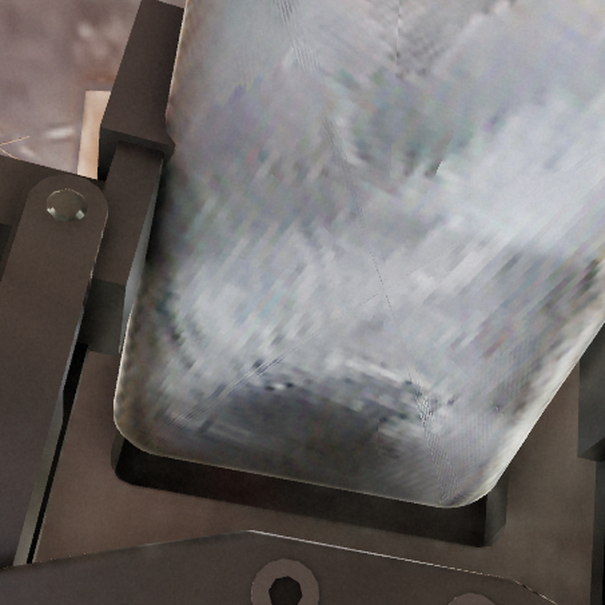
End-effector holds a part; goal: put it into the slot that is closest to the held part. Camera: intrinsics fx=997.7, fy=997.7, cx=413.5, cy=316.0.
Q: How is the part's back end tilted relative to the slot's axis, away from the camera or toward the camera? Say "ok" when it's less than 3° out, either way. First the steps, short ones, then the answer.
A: Leading end at (309, 429)
50 mm back along its center line: (404, 149)
If it were straight, that would be at (383, 220)
The difference has a component of 80.7 px away from the camera
At about 7.52 px/mm, that's 80.7 / 7.52 = 10.7 mm
Its back end leans asin(10.7 / 50) = 12° that way, so its leading end points toward the camera
Answer: away
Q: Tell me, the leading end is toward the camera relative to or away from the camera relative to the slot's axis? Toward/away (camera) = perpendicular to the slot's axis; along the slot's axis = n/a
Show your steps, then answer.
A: Leading end at (309, 429), slot at (323, 431)
Gap along the axis ≈ 3.3 mm
Pushed straight in, it lands at (305, 439)
Its miss has a component of 13.1 px toward the camera
Scale that way ≈ 6.37 px/mm
Offset = 13.1 / 6.37 = 2.1 mm
Answer: toward
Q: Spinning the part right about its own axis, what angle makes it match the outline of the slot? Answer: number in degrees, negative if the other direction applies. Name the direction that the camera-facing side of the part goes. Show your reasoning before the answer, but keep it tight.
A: Across its leading end, its midline runs from (147, 399) to (461, 458)
Matched to the slot, that would run from (148, 396) to (461, 461)
So it's rolled about 1° right
Answer: -1
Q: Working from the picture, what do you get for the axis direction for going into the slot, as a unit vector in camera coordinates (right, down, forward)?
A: [-0.23, 0.51, 0.83]
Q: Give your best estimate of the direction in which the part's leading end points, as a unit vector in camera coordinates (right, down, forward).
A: [-0.27, 0.67, 0.69]
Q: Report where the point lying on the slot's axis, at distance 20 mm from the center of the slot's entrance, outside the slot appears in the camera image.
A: (348, 367)
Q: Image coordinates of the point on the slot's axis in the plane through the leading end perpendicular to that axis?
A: (327, 422)
